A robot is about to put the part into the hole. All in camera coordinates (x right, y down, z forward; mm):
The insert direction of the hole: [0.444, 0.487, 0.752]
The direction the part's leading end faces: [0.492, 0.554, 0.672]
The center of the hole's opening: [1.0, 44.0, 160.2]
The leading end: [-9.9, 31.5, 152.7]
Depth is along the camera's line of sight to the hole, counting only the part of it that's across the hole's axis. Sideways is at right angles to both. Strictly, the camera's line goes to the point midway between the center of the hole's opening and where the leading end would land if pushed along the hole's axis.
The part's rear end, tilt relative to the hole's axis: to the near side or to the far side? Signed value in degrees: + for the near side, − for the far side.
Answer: -6.0
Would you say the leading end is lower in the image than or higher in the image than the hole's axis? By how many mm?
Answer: 2.8 mm higher
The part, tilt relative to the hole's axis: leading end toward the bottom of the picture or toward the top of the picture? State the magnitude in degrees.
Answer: 2.7 degrees down
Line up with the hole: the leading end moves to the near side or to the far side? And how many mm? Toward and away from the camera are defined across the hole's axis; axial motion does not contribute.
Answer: 7.0 mm to the near side
